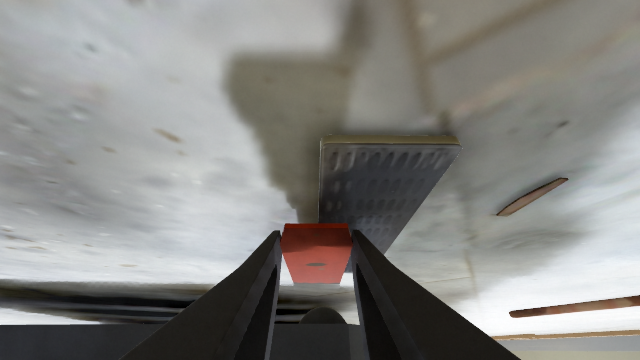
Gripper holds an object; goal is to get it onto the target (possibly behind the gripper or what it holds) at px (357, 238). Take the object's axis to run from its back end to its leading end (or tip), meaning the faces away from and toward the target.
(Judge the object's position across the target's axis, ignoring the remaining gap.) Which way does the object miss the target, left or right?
left
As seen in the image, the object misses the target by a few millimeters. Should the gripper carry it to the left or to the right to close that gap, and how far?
To the right, 25 mm
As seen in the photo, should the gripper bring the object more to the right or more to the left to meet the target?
It should bring it more to the right.
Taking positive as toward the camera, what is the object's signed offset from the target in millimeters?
+7 mm
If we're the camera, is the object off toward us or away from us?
toward us
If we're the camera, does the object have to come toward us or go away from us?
away from us
